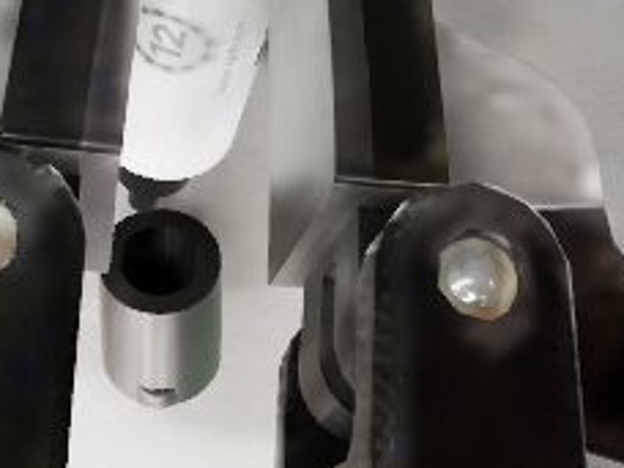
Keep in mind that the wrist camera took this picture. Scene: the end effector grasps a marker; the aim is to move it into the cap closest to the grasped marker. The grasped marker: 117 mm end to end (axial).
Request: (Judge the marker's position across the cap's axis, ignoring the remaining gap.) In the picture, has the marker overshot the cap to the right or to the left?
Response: It has overshot to the left.

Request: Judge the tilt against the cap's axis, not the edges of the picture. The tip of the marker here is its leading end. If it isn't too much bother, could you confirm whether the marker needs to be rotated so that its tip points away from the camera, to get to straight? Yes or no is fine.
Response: No

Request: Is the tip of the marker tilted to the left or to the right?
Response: The tip is tilted to the left.

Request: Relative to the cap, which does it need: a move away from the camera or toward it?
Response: toward
